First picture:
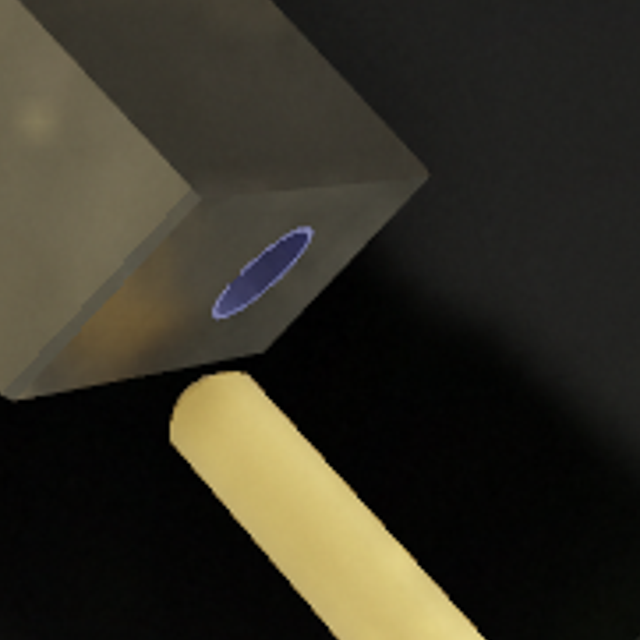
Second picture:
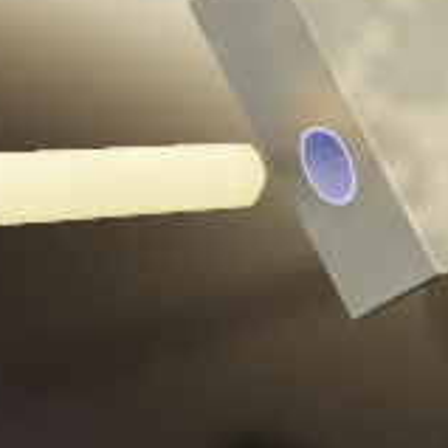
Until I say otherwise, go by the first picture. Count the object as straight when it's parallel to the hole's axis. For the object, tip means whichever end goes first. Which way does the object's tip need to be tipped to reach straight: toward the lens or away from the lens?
Toward the lens, by 18°.
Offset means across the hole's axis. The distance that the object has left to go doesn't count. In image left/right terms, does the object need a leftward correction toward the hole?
No
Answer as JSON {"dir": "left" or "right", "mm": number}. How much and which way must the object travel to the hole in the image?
{"dir": "right", "mm": 6.8}
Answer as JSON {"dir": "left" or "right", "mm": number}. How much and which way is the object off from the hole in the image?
{"dir": "left", "mm": 6.8}
